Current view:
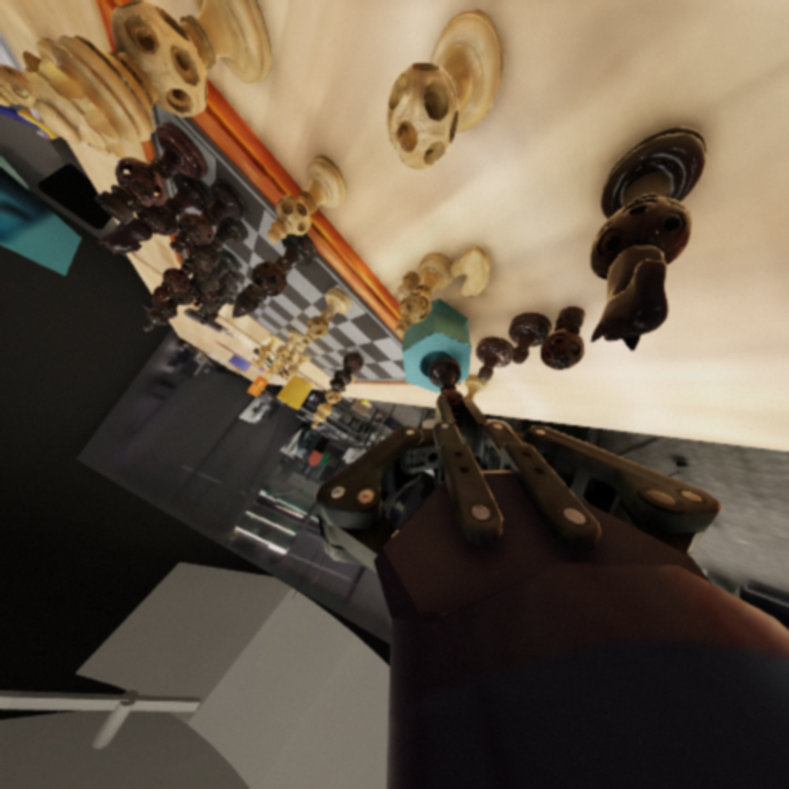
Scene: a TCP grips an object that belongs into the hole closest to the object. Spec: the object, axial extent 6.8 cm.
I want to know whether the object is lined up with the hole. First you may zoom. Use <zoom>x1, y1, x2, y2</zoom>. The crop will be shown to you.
<zoom>340, 300, 500, 460</zoom>
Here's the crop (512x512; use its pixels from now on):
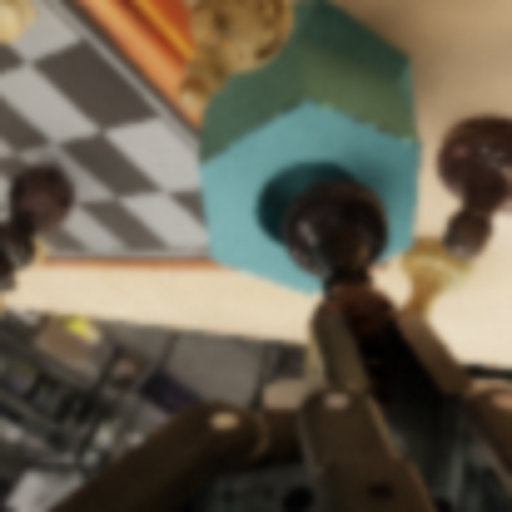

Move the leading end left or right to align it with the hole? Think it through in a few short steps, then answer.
Leading end at (333, 222), hole at (309, 208)
Gap along the axis ≈ 2.4 mm
Pushed straight in, it lands at (332, 217)
Its miss has a component of 21.0 px right
Scale that way ≈ 3.76 px/mm
Offset = 21.0 / 3.76 = 5.6 mm
Final answer: left

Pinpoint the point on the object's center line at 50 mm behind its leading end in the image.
(359, 350)

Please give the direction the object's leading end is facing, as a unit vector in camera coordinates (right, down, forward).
[0.04, -0.65, 0.76]

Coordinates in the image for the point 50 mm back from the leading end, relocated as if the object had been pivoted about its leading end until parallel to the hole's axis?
(356, 354)

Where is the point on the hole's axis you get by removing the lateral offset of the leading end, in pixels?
(310, 213)
